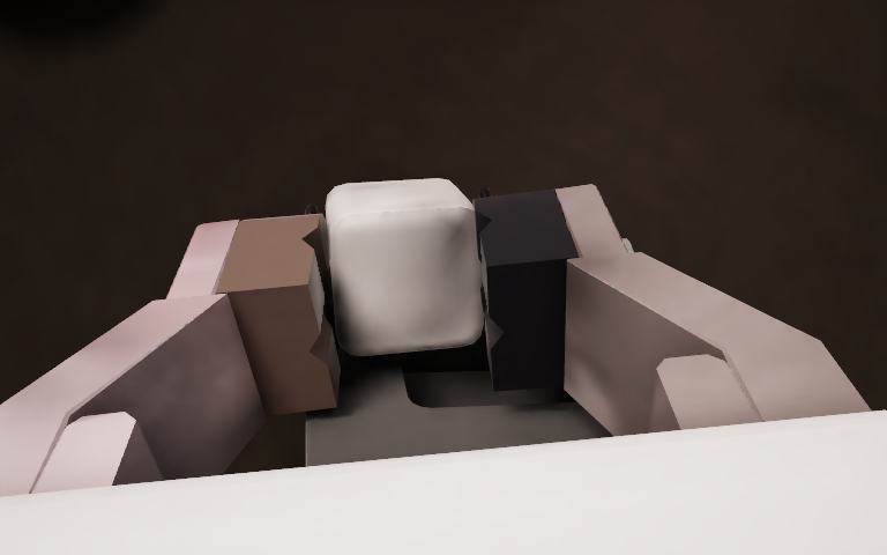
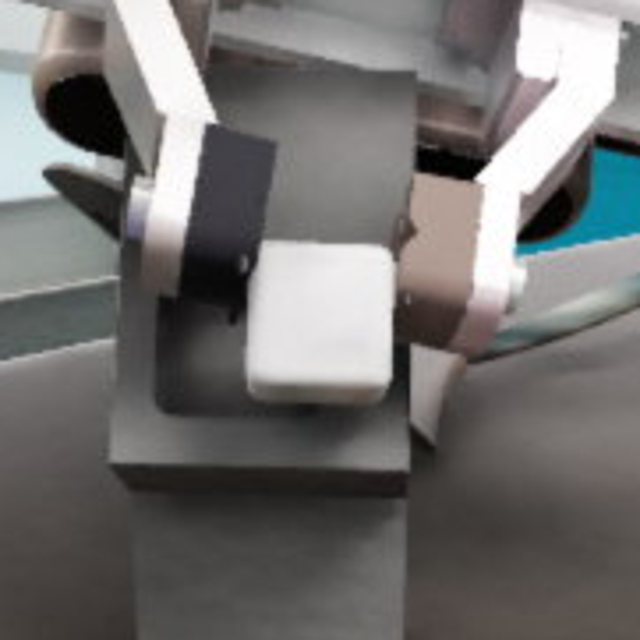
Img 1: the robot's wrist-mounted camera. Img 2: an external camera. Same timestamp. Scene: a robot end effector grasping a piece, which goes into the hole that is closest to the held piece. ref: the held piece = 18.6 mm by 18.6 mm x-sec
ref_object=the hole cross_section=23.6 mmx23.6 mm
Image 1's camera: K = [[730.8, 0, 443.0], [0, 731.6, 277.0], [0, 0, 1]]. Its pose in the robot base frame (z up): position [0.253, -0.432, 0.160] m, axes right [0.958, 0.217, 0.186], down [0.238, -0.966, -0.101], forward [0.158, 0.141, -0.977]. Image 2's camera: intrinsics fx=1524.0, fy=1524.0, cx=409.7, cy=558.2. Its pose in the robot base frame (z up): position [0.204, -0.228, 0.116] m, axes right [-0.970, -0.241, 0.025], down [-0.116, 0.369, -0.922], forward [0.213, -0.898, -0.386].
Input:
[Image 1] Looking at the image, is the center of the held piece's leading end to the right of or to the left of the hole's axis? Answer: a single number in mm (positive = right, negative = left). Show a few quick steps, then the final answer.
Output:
Leading end at (404, 327), hole at (483, 354)
Gap along the axis ≈ 3.8 mm
Pushed straight in, it lands at (403, 351)
Its miss has a component of 80.7 px left
Scale that way ≈ 7.25 px/mm
Offset = 80.7 / 7.25 = 11.1 mm
=> -11.1

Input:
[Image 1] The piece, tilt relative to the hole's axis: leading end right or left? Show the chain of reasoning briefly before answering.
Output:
Leading end at (404, 327)
10 mm back along its center line: (401, 257)
If it were straight, that would be at (408, 260)
The difference has a component of 7.8 px left
At about 7.69 px/mm, that's 7.8 / 7.69 = 1.0 mm
Its rear end leans asin(1.0 / 10) = 6° that way, so its leading end points right
=> right

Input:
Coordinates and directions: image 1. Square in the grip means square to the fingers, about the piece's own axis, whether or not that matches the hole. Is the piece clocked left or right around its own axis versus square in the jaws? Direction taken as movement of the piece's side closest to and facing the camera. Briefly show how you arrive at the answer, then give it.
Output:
Across its leading end, its midline runs from (338, 333) to (469, 321)
Square in the fingers, that would run from (338, 329) to (470, 325)
So it's rolled about 8° right
=> right

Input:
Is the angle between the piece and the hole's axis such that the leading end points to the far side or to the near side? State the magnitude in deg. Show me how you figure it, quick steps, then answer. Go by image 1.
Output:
Leading end at (404, 327)
10 mm back along its center line: (401, 257)
If it were straight, that would be at (408, 260)
The difference has a component of 3.1 px to the far side
At about 3.2 px/mm, that's 3.1 / 3.2 = 1.0 mm
Its rear end leans asin(1.0 / 10) = 6° that way, so its leading end points to the near side
=> 6 degrees to the near side

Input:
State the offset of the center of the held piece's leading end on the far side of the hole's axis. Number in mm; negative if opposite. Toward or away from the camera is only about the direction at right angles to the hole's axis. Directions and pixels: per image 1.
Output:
-1.1

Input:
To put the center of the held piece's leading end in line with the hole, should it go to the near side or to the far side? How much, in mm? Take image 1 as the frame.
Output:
1.1 mm to the far side
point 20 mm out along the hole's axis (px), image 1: (499, 219)
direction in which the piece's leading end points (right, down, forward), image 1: [0.02, 0.94, 0.34]
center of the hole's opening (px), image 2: (239, 335)
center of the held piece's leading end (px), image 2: (317, 338)
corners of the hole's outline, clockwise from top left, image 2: (159, 253), (326, 257), (321, 419), (152, 415)
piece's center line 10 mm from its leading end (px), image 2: (319, 325)
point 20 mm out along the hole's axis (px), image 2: (225, 288)
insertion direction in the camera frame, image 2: [-0.01, 0.16, 0.99]
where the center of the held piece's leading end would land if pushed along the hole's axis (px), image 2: (318, 346)
